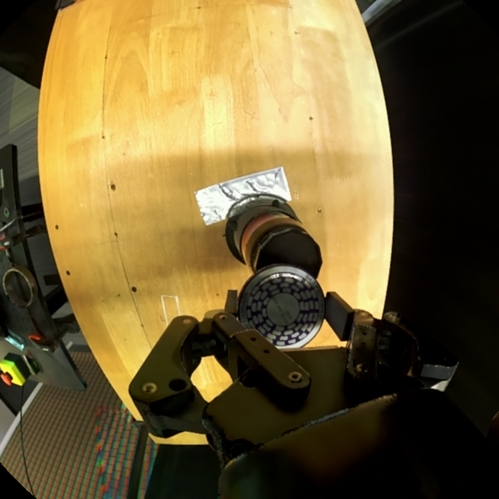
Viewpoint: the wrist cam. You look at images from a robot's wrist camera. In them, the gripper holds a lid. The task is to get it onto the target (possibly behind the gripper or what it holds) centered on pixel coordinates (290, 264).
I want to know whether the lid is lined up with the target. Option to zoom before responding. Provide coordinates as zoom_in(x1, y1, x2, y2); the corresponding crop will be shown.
zoom_in(150, 170, 370, 390)
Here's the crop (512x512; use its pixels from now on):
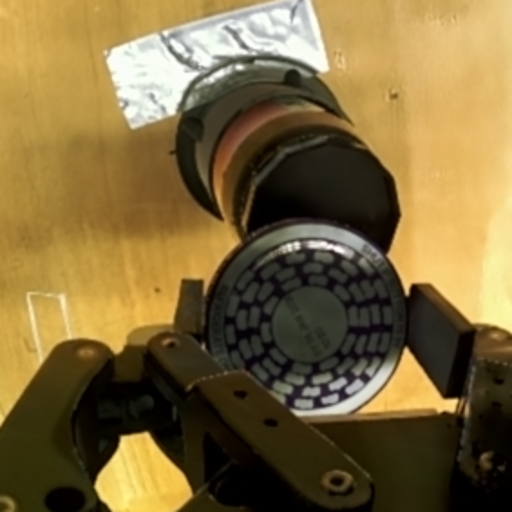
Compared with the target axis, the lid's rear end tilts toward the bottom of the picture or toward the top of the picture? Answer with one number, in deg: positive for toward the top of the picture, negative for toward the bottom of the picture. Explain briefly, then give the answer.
Leading end at (305, 322)
10 mm back along its center line: (311, 325)
If it were straight, that would be at (313, 338)
The difference has a component of 11.7 px toward the top of the picture
At about 2.76 px/mm, that's 11.7 / 2.76 = 4.2 mm
Its rear end leans asin(4.2 / 10) = 25° that way, so its leading end points toward the bottom of the picture
So: 25
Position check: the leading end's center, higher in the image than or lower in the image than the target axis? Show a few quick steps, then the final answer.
Leading end at (305, 322), target at (326, 221)
Gap along the axis ≈ 32.4 mm
Pushed straight on, it lands at (285, 278)
Its miss has a component of 55.3 px toward the bottom of the picture
Scale that way ≈ 2.48 px/mm
Offset = 55.3 / 2.48 = 22.3 mm
So: lower
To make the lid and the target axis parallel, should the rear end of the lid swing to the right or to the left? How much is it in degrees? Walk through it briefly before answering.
Leading end at (305, 322)
10 mm back along its center line: (311, 325)
If it were straight, that would be at (313, 338)
The difference has a component of 1.6 px to the left
At about 3.17 px/mm, that's 1.6 / 3.17 = 0.5 mm
Its rear end leans asin(0.5 / 10) = 3° that way, so its leading end points to the right
So: right, 3°
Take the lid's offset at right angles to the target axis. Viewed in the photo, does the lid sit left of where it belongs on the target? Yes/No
Yes
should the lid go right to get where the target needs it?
yes
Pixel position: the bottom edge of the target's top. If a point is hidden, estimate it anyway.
(321, 294)
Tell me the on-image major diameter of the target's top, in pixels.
160 px
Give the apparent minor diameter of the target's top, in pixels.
143 px
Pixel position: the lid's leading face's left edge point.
(201, 328)
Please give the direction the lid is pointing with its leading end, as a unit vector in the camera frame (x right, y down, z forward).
[-0.06, 0.15, 0.99]
